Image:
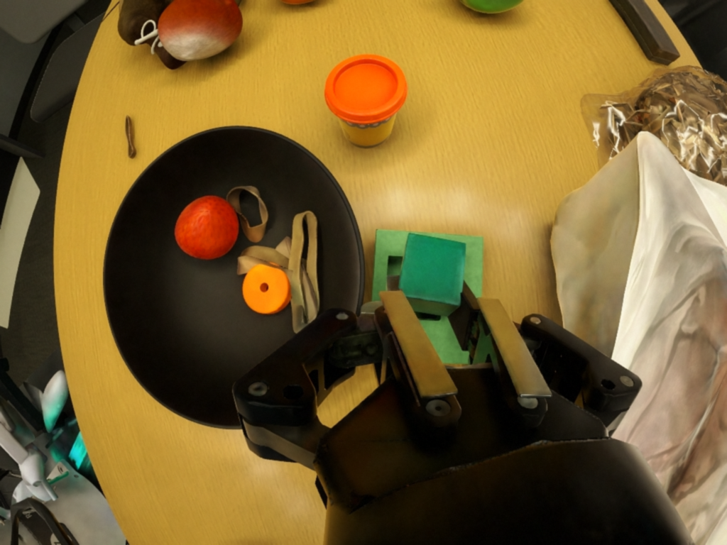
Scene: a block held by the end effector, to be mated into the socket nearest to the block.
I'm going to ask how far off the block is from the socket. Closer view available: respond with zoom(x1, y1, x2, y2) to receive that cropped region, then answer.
zoom(350, 200, 510, 360)
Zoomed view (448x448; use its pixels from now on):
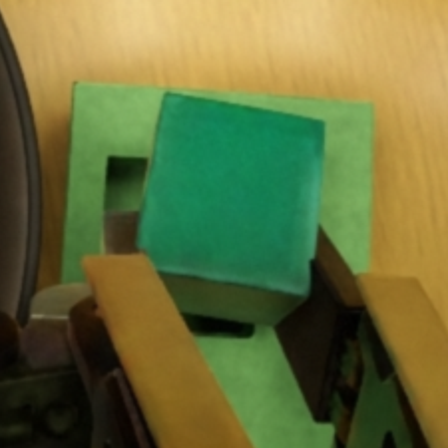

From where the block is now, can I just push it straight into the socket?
No. Tilt the block's back end 16° toward the bottom of the picture, pivoting on its leading end. Twist it 7° anticlockwise, as seen from its back end. Move the block 0.6 cm to the left and 0.3 cm toward the bottom of the picture. Then guide it straight in.

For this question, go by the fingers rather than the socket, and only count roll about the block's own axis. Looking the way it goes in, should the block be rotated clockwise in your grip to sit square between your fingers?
No

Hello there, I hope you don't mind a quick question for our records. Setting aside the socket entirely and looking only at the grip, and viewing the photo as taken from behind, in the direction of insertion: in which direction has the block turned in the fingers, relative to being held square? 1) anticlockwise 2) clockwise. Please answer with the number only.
2

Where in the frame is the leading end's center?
(211,233)

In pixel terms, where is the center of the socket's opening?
(180,247)

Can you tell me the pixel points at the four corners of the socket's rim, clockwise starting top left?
(104,154), (264,164), (254,340), (94,331)

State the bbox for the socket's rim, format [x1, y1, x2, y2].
[94, 154, 264, 340]

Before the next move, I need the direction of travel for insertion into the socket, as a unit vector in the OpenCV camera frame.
[0.05, 0.07, 1.00]

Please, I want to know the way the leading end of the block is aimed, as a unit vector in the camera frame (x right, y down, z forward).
[0.03, 0.34, 0.94]

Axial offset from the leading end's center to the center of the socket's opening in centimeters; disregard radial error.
Unclear when looking along the axis: about 0 to 1.8 cm. A side view would help.

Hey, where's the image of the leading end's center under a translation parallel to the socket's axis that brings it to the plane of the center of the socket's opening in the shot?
(207,234)
